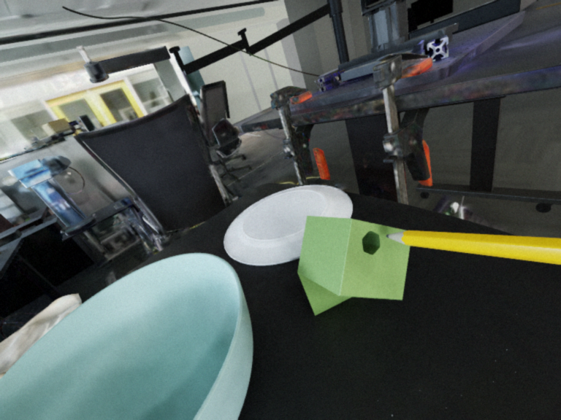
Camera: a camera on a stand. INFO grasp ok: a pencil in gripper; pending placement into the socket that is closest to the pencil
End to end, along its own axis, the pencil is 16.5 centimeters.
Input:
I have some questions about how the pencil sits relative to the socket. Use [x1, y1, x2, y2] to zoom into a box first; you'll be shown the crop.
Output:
[330, 200, 430, 300]
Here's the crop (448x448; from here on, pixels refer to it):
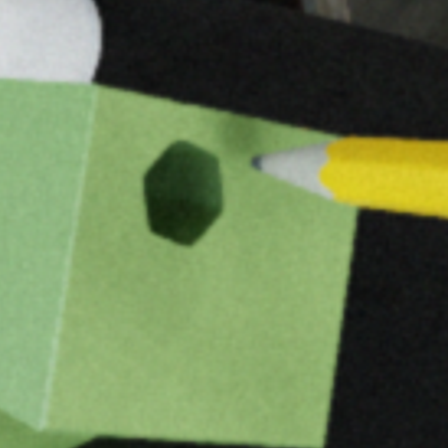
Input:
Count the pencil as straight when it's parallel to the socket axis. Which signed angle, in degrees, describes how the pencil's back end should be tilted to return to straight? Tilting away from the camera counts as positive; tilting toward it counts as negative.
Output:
+4°
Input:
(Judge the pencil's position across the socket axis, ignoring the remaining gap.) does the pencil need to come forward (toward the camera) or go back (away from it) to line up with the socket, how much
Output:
forward, 6.4 mm
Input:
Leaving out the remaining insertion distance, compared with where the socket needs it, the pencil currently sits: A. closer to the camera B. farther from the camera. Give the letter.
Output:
B
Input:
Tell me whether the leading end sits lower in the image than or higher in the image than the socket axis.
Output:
Higher
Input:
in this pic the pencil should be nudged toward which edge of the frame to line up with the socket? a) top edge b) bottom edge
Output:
b
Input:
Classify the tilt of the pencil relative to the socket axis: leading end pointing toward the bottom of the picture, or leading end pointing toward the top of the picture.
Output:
Down
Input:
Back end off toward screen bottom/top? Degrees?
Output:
Toward screen top, 2°
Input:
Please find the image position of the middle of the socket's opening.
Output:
(184, 193)
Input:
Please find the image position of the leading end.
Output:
(253, 162)
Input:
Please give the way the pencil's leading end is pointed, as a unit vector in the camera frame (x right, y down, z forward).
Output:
[-0.31, 0.04, 0.95]
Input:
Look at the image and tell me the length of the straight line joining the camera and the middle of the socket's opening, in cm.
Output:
14.8 cm
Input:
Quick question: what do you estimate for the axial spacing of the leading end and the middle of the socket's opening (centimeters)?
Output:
0.43 cm
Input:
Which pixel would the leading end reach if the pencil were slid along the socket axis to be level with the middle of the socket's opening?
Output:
(228, 158)
